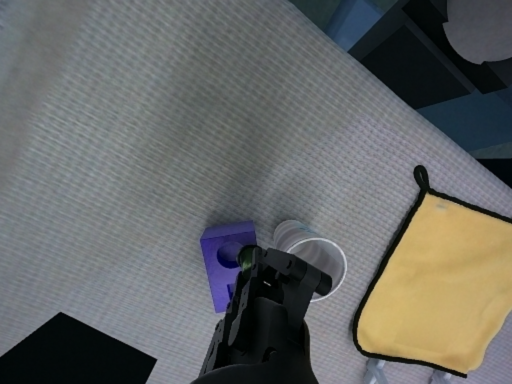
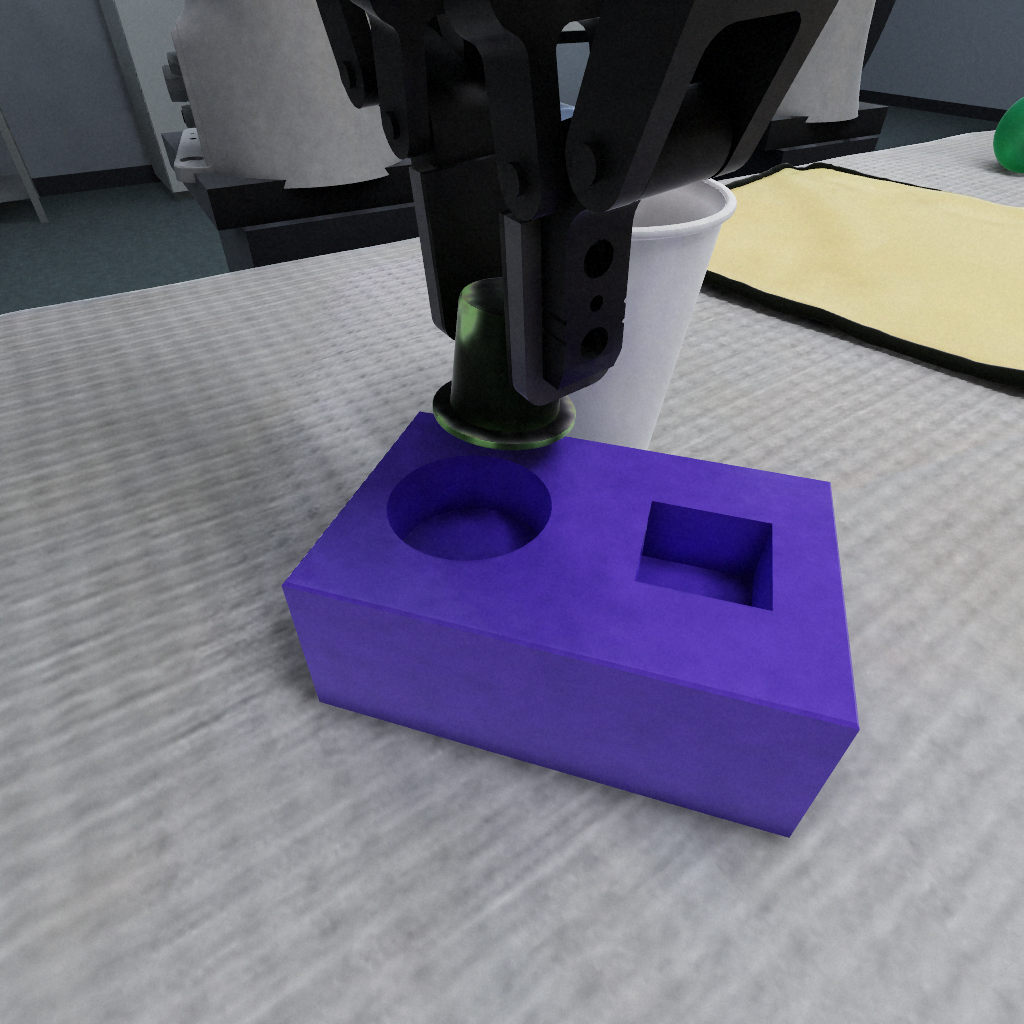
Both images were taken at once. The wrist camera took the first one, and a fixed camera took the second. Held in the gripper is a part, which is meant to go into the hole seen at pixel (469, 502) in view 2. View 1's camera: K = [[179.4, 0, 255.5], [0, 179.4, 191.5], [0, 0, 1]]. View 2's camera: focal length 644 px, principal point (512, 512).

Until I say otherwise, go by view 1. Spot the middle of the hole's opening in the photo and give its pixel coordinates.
(231, 255)

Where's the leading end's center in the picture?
(250, 256)

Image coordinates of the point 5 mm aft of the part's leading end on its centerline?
(251, 259)

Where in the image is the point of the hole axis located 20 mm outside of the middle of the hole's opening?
(230, 264)

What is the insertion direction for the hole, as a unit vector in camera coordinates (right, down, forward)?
[-0.09, -0.18, 0.98]

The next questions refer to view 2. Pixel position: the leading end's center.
(504, 411)

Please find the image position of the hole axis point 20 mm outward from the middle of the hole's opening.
(466, 427)

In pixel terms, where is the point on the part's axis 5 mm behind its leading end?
(505, 393)

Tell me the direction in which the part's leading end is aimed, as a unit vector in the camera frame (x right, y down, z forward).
[-0.09, 0.78, 0.62]

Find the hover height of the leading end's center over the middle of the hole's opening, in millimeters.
10 mm

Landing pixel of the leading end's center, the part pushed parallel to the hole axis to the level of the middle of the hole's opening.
(504, 447)

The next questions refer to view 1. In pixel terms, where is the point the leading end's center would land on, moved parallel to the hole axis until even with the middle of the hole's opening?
(250, 252)

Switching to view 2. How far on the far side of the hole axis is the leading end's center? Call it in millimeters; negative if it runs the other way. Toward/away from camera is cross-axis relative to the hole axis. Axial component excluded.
+22

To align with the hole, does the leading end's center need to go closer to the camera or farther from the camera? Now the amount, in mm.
Closer, 22 mm

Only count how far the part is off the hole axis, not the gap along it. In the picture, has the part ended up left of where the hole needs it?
No

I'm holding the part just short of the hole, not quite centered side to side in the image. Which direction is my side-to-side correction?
Leftward.

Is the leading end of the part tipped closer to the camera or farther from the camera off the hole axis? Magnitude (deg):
Closer, 1 deg

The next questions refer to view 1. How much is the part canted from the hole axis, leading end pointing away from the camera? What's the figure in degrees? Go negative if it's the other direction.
-3
